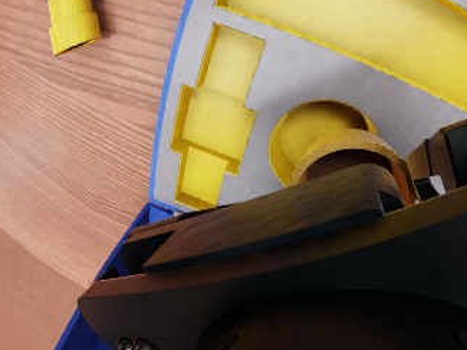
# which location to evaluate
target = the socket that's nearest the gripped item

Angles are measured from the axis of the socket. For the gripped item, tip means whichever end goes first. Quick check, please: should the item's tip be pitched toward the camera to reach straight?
Yes
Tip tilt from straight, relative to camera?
3° away from the camera.
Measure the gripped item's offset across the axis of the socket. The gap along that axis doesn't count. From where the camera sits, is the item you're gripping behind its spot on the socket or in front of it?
Behind
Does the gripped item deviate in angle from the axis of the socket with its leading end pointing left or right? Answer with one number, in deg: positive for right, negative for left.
1
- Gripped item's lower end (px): (349, 174)
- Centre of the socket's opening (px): (324, 154)
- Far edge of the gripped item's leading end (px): (351, 214)
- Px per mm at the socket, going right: 1.9
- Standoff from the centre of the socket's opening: 6.2 mm
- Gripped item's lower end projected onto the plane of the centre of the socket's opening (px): (348, 168)
